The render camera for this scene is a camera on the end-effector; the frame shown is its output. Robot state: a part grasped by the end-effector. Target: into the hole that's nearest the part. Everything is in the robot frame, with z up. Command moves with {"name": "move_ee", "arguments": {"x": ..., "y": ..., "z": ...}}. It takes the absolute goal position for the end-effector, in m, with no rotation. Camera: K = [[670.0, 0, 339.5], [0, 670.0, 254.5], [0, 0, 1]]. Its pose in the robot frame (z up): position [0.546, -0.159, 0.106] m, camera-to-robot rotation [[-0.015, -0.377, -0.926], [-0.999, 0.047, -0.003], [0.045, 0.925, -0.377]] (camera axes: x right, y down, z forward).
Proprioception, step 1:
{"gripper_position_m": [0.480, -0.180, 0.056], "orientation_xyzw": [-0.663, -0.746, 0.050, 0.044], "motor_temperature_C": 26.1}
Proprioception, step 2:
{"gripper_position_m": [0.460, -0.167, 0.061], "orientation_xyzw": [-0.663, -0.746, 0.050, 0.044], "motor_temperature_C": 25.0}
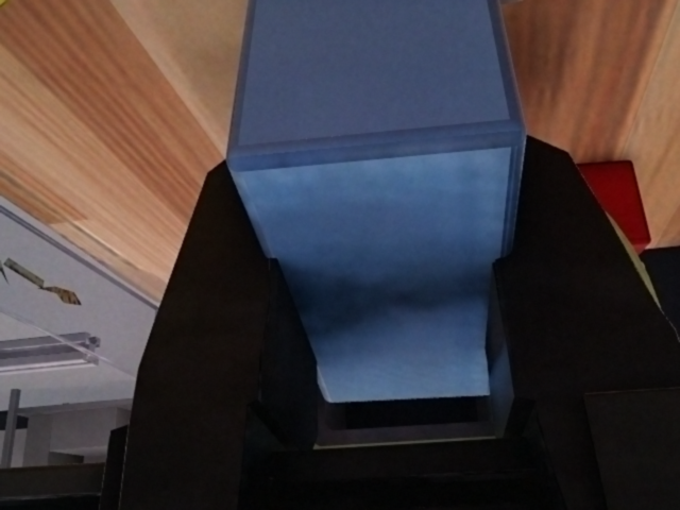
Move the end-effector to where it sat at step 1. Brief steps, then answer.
Now at [0.460, -0.167, 0.061]
Move by [0.020, -0.013, -0.005]
x: 0.460 + 0.020 = 0.480
y: -0.167 - 0.013 = -0.180
z: 0.061 - 0.005 = 0.056
Final answer: {"name": "move_ee", "arguments": {"x": 0.480, "y": -0.180, "z": 0.056}}
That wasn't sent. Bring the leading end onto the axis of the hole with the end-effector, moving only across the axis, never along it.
{"name": "move_ee", "arguments": {"x": 0.460, "y": -0.167, "z": 0.062}}
